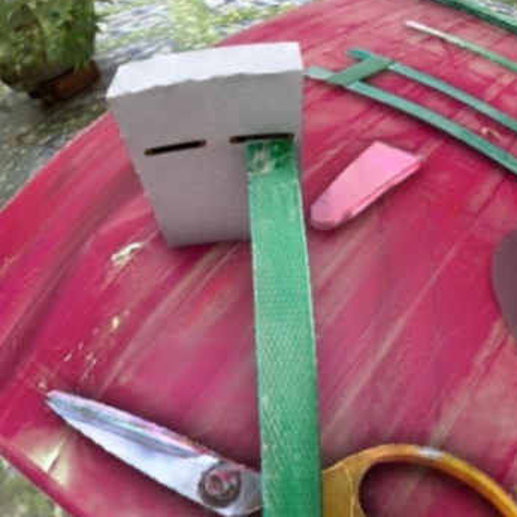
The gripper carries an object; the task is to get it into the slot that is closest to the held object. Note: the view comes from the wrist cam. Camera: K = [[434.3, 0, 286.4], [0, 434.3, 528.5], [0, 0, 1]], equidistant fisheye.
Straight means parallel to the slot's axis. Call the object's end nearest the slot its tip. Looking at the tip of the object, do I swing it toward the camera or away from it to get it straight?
Away
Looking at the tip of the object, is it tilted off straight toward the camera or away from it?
Toward
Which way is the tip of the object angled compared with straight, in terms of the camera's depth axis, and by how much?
Toward the camera, 7°
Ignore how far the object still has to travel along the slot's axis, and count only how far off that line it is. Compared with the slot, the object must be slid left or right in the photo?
Left
